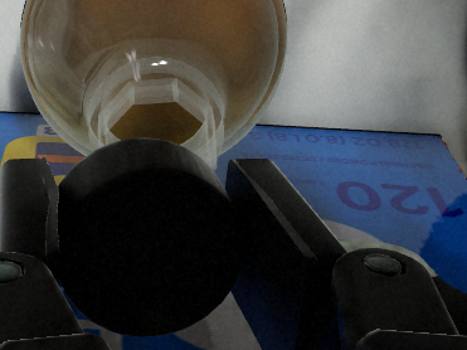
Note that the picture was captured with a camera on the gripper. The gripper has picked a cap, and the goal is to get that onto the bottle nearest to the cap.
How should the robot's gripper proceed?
Swing the cap's rear end 10° left and 3° farther from the camera, pivoting on its leading end. Move the cap 3.9 mm right and 3.7 mm farther from the camera. Then push it straight on.
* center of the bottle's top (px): [157, 150]
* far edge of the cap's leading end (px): [140, 302]
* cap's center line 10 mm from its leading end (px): [148, 249]
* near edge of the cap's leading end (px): [134, 137]
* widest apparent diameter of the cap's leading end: 182 px
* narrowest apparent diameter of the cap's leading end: 162 px
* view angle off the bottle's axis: 24°
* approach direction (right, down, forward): [0.12, -0.41, 0.90]
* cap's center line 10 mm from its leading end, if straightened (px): [137, 252]
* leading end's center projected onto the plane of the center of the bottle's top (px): [137, 134]
